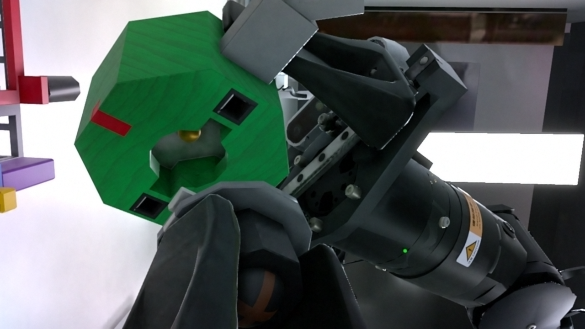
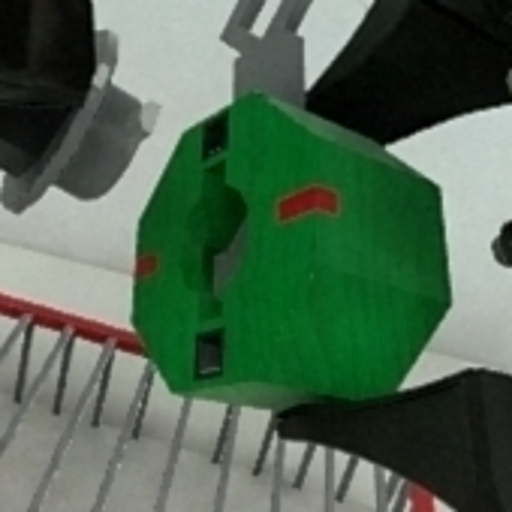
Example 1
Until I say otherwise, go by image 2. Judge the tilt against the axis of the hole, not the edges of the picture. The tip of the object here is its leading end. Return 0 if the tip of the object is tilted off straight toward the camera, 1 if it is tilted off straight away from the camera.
0
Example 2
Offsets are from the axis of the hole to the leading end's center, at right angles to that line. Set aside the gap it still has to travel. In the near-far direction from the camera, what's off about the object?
It's too near the camera.
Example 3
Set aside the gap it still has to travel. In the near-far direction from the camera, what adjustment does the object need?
Move it farther from the camera.
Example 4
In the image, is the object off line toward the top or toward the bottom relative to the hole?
Toward the top
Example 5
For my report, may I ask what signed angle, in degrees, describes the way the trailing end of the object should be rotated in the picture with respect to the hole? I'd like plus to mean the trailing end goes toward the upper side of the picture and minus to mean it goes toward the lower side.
-11°
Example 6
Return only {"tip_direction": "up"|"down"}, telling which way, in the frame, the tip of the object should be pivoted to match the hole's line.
{"tip_direction": "up"}
